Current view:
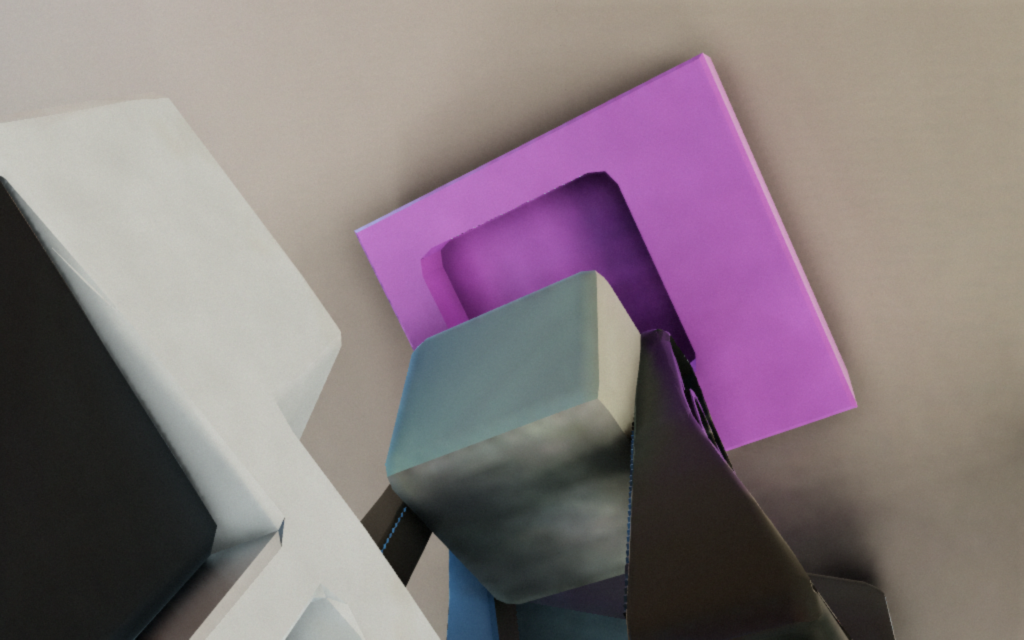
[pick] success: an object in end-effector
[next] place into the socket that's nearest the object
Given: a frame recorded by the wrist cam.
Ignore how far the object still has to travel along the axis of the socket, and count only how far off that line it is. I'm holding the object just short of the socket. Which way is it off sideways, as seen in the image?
Right.

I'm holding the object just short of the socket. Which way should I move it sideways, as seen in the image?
Left.

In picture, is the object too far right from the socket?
Yes

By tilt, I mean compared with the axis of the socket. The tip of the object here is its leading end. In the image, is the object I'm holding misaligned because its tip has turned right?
No

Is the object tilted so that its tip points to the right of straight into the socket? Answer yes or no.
no

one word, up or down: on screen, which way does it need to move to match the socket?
up

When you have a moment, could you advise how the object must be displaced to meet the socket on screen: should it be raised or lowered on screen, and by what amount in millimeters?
Raised, 9 mm

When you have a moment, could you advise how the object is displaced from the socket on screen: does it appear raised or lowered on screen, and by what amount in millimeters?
Lowered, 9 mm

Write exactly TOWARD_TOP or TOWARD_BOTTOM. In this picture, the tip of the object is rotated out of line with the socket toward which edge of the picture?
TOWARD_TOP

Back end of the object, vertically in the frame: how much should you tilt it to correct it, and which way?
23°, up
